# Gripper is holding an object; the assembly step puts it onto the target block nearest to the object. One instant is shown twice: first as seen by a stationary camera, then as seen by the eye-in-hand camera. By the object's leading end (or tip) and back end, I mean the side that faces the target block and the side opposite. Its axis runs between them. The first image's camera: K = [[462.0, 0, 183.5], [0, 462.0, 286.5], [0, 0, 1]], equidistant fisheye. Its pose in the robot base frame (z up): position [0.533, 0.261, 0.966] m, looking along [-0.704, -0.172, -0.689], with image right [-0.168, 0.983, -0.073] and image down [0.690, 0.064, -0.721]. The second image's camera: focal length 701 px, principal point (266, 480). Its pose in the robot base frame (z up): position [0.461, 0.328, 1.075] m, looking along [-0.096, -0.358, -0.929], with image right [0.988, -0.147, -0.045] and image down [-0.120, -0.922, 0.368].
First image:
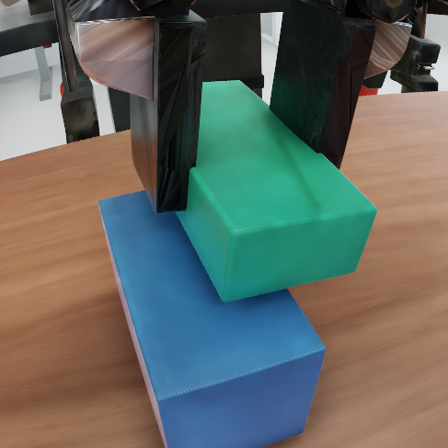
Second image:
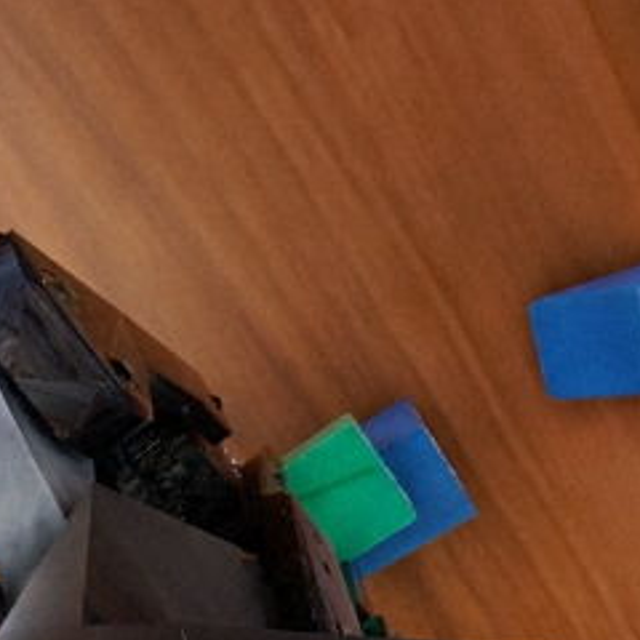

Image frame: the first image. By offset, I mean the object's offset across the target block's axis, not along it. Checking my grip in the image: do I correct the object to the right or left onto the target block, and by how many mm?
Left, 8.9 mm
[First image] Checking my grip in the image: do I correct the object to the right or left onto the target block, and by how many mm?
Left, 8.9 mm
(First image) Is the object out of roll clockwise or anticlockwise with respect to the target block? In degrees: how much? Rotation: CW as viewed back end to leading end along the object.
1 degree anticlockwise
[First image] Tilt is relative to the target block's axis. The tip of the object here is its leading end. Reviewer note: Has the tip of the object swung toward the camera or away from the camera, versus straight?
The tip has swung 2° away from the camera.
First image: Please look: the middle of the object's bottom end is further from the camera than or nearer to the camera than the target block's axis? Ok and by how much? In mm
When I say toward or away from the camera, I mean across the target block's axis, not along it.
16.5 mm further
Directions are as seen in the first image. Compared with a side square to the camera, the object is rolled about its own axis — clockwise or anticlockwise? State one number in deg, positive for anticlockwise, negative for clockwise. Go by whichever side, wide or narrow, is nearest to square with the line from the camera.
26
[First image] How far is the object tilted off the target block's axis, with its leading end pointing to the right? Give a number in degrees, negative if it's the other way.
-6
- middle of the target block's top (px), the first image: (190, 258)
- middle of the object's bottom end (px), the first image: (230, 194)
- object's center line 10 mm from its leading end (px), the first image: (234, 154)
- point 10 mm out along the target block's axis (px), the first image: (186, 217)
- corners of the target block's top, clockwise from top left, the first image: (96, 199), (210, 174), (330, 348), (155, 403)
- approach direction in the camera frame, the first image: [0.07, 0.72, 0.69]
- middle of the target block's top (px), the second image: (351, 529)
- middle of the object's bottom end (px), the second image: (281, 521)
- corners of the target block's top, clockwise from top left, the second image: (226, 543), (422, 423), (480, 514), (288, 622)
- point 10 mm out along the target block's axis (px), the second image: (354, 546)
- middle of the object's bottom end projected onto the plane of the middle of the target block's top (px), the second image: (281, 515)
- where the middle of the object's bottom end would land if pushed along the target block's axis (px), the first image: (230, 209)
